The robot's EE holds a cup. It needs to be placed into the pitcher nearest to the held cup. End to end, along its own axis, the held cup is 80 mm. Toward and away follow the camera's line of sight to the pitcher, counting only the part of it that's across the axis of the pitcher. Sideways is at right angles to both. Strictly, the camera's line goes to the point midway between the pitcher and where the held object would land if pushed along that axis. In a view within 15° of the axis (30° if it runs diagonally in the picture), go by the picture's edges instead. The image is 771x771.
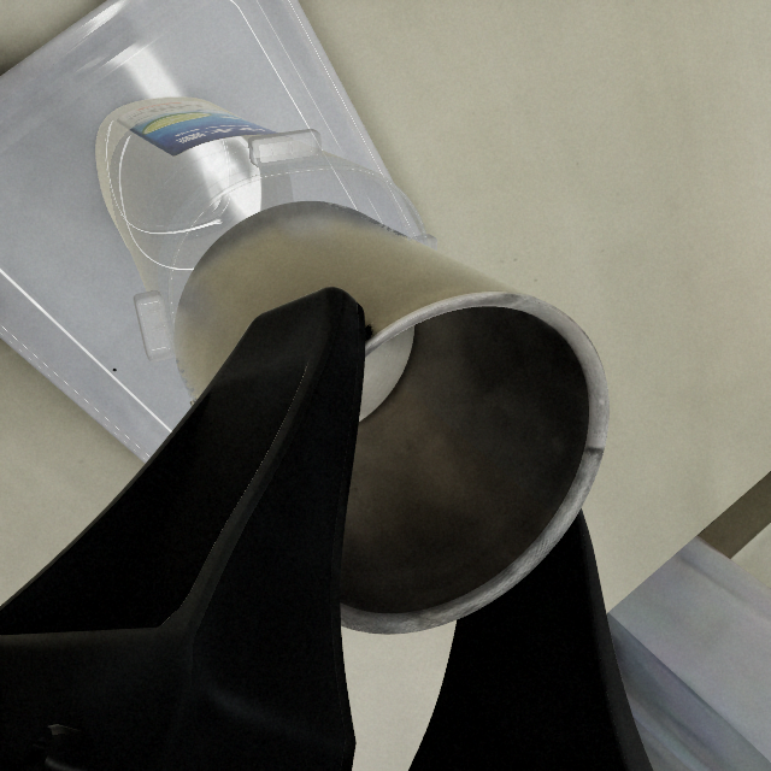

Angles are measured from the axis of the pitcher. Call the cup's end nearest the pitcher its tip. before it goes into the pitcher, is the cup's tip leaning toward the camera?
no

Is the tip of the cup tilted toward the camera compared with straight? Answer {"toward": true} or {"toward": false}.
{"toward": false}

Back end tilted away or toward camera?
toward

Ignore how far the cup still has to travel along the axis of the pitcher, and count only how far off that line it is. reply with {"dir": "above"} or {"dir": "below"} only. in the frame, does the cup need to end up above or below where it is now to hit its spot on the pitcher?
{"dir": "above"}

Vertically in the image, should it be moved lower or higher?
Higher

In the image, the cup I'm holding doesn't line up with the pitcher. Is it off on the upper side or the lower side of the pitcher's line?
lower
